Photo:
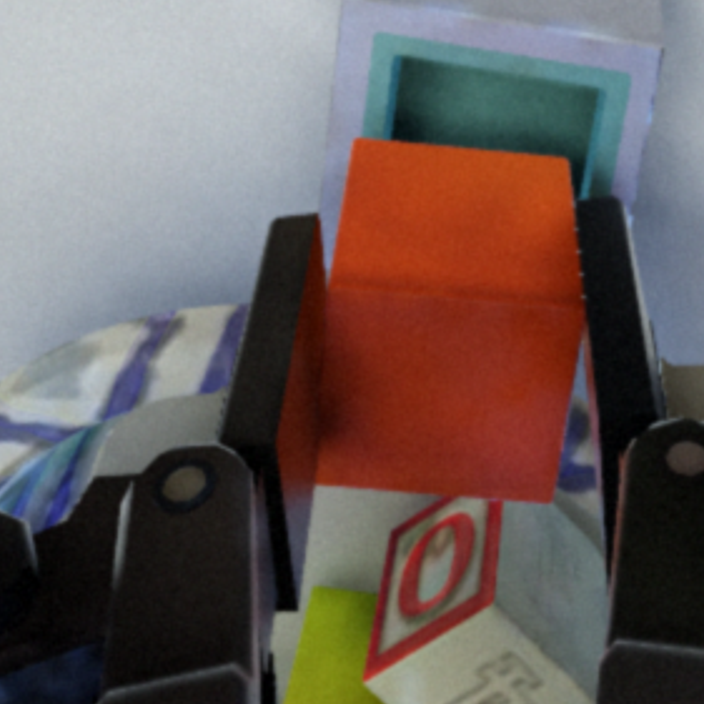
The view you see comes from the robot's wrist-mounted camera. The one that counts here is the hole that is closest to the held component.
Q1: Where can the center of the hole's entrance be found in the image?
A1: (485, 163)

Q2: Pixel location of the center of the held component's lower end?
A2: (449, 234)

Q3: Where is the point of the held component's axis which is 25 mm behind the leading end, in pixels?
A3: (446, 371)

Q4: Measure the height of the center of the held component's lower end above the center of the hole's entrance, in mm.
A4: 8 mm

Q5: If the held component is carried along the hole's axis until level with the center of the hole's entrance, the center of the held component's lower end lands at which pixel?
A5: (456, 200)

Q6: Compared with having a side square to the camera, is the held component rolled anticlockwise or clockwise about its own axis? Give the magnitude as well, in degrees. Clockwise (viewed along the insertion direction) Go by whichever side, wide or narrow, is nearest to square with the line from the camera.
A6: Clockwise, 5.1°

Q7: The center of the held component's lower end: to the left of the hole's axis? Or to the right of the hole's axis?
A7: Left

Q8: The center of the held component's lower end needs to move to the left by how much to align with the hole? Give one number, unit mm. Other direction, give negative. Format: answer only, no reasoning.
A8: -3

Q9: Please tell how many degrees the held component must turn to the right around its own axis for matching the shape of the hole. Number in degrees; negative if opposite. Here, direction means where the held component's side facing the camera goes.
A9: 0.6

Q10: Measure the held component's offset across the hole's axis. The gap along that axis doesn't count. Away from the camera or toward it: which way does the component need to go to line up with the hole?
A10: toward

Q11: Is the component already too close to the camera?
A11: No

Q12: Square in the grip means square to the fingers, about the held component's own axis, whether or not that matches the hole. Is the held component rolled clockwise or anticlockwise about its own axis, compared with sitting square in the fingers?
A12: Clockwise
